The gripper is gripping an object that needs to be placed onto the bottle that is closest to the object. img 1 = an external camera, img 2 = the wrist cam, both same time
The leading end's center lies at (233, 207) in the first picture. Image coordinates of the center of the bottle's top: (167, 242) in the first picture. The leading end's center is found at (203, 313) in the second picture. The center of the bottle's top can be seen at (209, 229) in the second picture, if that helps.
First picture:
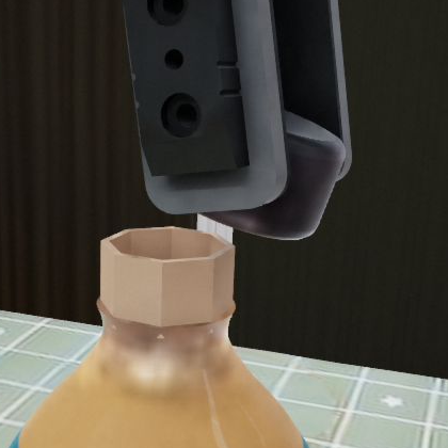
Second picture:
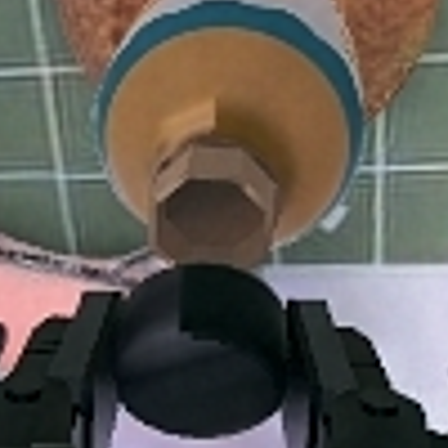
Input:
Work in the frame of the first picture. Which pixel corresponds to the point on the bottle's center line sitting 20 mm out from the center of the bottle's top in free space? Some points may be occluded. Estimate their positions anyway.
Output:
(171, 135)
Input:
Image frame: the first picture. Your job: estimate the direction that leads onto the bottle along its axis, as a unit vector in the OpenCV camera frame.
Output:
[-0.04, 0.96, 0.26]
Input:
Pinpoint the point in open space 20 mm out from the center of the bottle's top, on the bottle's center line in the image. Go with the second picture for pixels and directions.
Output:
(197, 287)
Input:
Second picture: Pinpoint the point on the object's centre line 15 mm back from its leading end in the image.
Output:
(201, 381)
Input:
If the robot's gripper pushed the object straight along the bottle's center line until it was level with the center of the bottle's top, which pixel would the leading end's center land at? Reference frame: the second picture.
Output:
(207, 288)
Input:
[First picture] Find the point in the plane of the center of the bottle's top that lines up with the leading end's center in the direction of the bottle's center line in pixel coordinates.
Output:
(231, 253)
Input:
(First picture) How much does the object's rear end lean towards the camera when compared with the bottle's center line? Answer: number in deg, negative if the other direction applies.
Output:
2
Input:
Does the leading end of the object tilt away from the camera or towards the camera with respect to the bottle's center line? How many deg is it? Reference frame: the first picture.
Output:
Away, 2°
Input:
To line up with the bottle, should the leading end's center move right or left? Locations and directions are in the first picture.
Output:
Left
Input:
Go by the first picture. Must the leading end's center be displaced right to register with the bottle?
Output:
No
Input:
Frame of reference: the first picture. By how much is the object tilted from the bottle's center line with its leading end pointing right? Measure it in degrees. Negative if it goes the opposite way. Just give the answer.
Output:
-16
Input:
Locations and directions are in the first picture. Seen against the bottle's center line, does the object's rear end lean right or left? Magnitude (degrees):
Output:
Right, 16°
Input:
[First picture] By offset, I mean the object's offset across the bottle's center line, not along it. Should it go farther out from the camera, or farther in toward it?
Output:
Farther out from the camera, 5.0 mm.
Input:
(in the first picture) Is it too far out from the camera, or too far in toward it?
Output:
Too far in toward the camera, 5.0 mm.
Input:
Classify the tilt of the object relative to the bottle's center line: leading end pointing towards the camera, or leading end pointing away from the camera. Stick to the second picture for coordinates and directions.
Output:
Towards
